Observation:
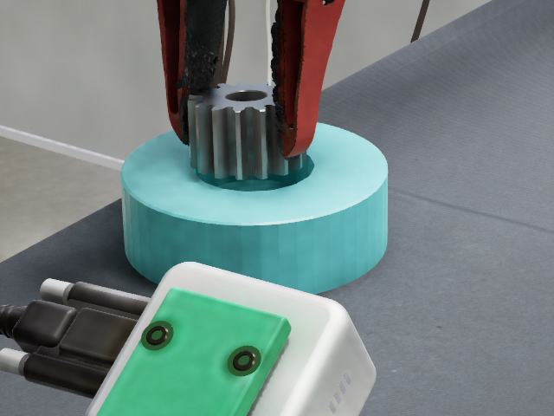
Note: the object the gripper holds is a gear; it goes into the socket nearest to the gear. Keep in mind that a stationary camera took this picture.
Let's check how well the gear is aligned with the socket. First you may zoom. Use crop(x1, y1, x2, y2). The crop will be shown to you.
crop(110, 0, 380, 270)
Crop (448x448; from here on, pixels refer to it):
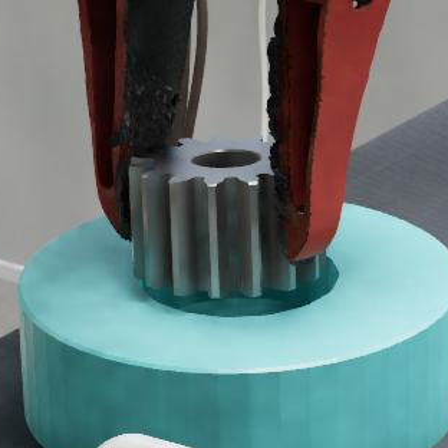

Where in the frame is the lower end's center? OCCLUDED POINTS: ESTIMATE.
(229, 270)

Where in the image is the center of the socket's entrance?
(239, 275)

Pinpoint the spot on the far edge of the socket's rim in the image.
(237, 236)

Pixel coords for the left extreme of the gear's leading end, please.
(133, 273)

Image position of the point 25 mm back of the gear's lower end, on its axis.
(225, 159)

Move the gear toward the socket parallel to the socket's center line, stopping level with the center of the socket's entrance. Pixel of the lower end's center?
(230, 280)

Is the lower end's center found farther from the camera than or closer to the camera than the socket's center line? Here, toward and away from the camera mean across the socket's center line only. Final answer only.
closer

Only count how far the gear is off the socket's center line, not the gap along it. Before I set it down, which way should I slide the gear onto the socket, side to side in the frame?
Right

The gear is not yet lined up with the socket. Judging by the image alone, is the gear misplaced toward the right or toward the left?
Toward the left

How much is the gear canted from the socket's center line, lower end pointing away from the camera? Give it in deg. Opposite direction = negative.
-6.6

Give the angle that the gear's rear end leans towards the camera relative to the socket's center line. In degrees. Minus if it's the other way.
-6.6
